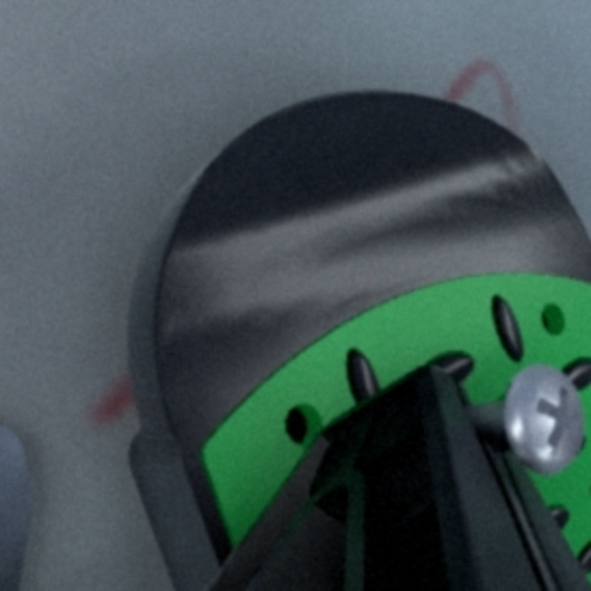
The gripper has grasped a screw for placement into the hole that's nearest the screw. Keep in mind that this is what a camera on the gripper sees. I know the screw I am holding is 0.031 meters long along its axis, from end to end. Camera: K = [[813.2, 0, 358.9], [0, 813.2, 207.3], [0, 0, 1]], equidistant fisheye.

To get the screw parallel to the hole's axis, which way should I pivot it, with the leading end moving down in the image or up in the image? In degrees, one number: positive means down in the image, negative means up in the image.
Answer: -1

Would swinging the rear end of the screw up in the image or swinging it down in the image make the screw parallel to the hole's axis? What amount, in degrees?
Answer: 1 degree down

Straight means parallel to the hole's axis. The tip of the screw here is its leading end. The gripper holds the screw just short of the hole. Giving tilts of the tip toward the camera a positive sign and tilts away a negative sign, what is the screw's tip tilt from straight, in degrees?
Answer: +3°

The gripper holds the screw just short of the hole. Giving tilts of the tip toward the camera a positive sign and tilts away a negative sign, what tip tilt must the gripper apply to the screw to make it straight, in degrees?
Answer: -3°
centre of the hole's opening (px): (304,425)
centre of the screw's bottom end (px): (319,449)
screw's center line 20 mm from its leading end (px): (455,432)
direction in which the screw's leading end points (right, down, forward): [-0.57, 0.30, 0.76]
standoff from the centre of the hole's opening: 2.1 mm
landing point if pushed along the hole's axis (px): (308,449)
